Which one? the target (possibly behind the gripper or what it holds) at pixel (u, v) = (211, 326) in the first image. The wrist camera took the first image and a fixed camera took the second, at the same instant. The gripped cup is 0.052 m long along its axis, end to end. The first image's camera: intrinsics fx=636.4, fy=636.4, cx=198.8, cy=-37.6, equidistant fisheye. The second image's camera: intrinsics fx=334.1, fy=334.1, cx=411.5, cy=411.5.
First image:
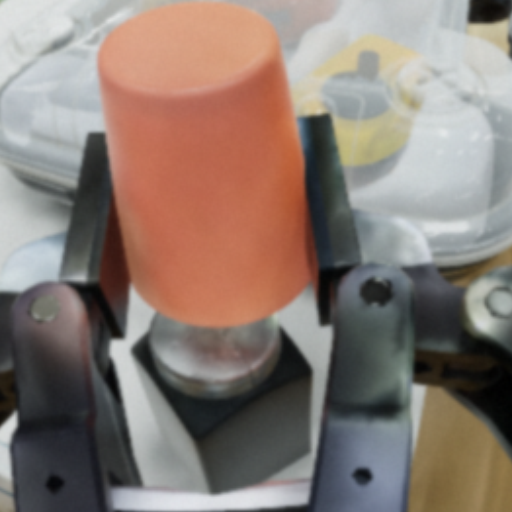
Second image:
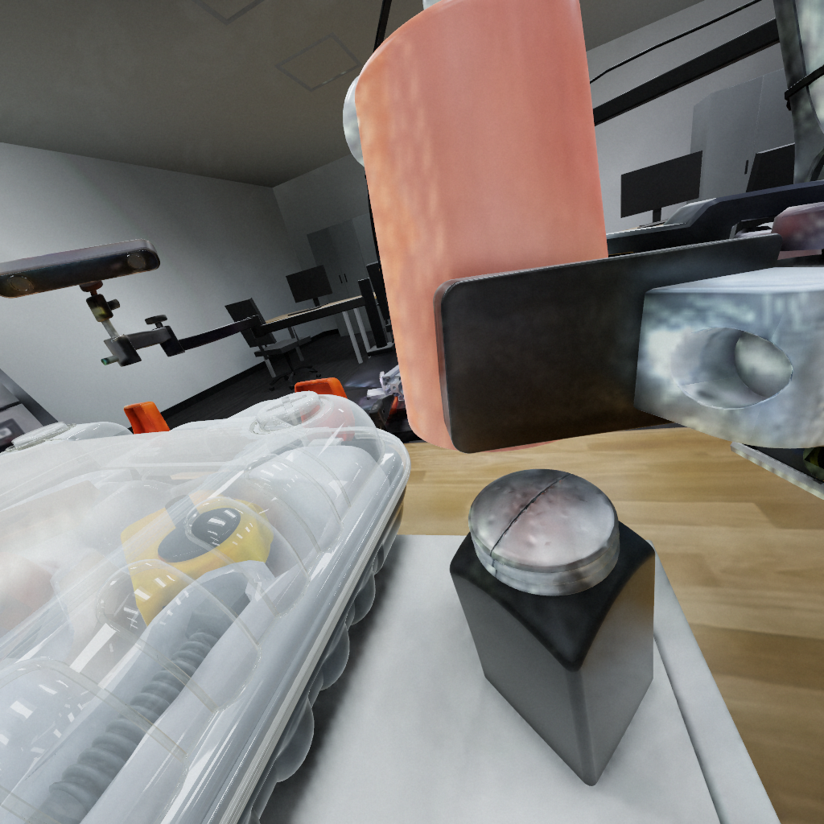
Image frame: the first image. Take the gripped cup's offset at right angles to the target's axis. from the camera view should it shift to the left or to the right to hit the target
to the left
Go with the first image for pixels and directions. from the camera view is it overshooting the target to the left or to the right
to the right
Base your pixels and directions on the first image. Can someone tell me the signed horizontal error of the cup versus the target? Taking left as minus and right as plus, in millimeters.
+5 mm
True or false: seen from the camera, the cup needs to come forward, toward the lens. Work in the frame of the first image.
True
